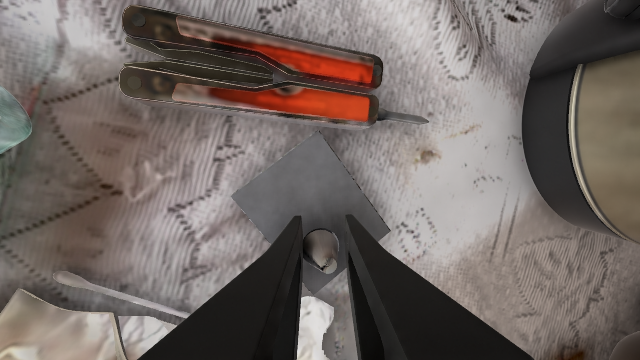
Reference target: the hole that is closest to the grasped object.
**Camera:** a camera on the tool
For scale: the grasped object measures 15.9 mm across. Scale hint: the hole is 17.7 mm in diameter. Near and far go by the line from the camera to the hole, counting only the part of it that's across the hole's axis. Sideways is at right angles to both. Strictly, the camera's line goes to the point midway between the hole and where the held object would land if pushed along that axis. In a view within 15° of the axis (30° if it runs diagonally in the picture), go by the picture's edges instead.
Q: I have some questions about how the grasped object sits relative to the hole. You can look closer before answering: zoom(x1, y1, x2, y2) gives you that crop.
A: zoom(260, 200, 360, 300)
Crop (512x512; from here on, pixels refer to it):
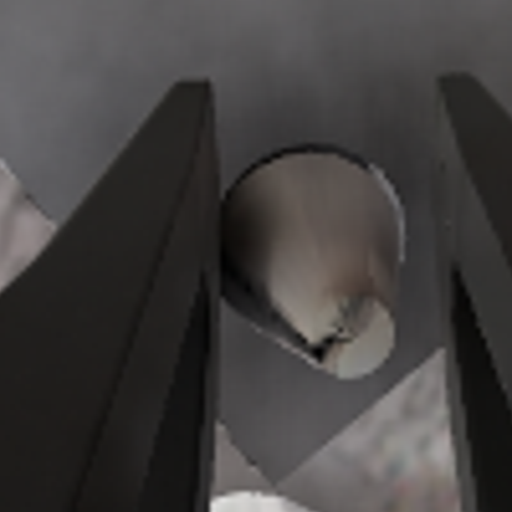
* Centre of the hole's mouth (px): (308, 241)
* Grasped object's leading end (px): (306, 246)
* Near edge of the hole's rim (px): (258, 159)
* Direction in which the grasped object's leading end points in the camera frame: [-0.19, -0.11, 0.97]
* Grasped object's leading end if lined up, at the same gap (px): (328, 273)
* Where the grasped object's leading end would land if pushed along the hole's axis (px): (287, 215)
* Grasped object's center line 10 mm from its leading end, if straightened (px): (331, 288)
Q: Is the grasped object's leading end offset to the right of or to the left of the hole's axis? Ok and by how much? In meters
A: Left, 0.0004 m
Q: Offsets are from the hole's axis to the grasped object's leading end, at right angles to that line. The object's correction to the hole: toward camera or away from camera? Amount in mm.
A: Away from camera, 3.1 mm.
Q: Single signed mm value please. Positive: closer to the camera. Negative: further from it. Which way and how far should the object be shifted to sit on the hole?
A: -3.1
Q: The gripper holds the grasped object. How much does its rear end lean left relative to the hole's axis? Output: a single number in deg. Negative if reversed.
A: 1
